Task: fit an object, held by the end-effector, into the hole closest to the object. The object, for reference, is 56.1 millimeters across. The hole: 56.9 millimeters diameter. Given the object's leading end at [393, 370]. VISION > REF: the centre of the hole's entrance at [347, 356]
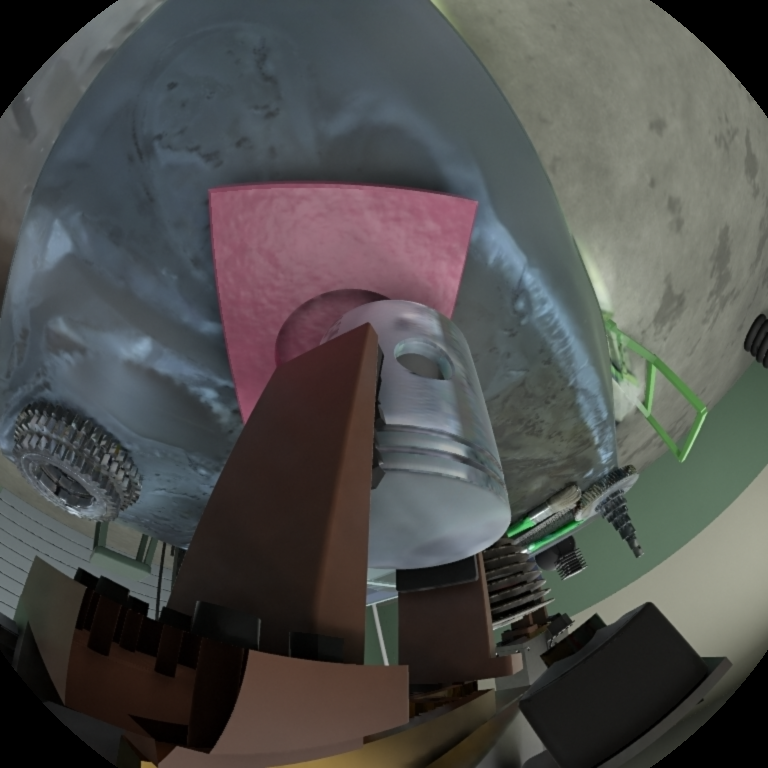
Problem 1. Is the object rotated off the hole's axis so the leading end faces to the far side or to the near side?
far side

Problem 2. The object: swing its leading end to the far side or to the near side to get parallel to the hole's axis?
near side

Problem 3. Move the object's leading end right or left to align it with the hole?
left

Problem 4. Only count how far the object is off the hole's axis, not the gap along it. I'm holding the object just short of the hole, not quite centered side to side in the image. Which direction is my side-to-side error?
Rightward.

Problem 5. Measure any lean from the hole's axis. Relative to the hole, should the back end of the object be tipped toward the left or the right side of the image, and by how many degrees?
Toward the right side, 13 degrees

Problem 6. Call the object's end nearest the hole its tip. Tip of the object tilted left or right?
Right
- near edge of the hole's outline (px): [327, 292]
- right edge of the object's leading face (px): [471, 361]
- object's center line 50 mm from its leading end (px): [390, 493]
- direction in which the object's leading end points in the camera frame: [0.04, -0.65, 0.76]
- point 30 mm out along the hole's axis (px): [357, 410]

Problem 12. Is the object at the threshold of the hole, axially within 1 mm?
no
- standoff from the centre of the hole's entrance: 13.9 mm
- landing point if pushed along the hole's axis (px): [386, 349]
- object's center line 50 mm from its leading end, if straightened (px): [435, 490]
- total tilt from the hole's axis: 13°
